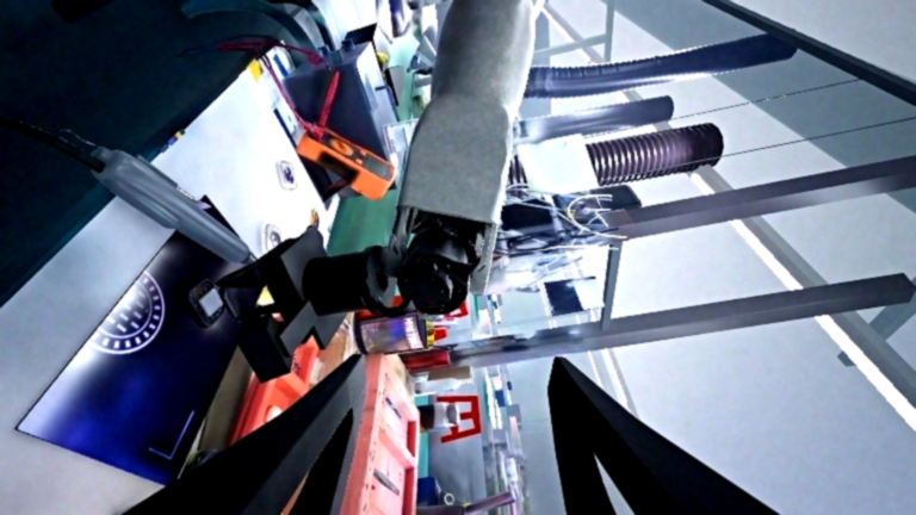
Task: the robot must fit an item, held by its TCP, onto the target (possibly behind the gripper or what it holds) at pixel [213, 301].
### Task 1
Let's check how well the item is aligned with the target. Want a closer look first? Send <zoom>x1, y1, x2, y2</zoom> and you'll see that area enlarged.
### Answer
<zoom>150, 230, 270, 350</zoom>
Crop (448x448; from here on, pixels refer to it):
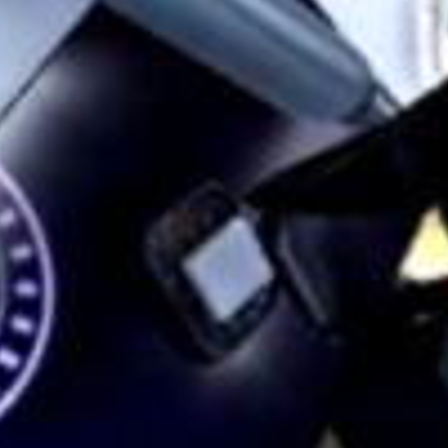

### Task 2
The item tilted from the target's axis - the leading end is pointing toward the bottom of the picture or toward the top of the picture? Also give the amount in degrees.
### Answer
Down, 2°

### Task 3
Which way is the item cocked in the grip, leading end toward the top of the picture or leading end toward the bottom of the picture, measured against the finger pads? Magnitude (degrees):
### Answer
Can't tell exactly from this view: probably between 45° up and 18° down. A closer look or another angle would help.

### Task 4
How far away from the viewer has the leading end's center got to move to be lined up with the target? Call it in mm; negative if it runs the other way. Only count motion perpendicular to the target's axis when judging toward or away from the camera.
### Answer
3.0

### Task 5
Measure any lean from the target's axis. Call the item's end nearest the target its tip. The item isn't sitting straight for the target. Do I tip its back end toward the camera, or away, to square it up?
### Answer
Toward

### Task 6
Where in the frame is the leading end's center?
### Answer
x=316, y=257

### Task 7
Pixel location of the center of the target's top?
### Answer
x=236, y=266

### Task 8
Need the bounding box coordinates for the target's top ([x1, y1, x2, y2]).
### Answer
[189, 213, 279, 321]

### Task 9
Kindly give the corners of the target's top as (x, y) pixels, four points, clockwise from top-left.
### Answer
x=189, y=259, x=244, y=213, x=279, y=273, x=227, y=321

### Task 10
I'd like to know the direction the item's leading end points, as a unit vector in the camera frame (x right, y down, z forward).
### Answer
[-0.97, 0.22, 0.04]

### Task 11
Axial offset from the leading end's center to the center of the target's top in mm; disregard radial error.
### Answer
26.5 mm

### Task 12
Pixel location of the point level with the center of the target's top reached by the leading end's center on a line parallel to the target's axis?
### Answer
x=228, y=273

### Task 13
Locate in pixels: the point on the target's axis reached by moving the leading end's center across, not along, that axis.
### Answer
x=323, y=250
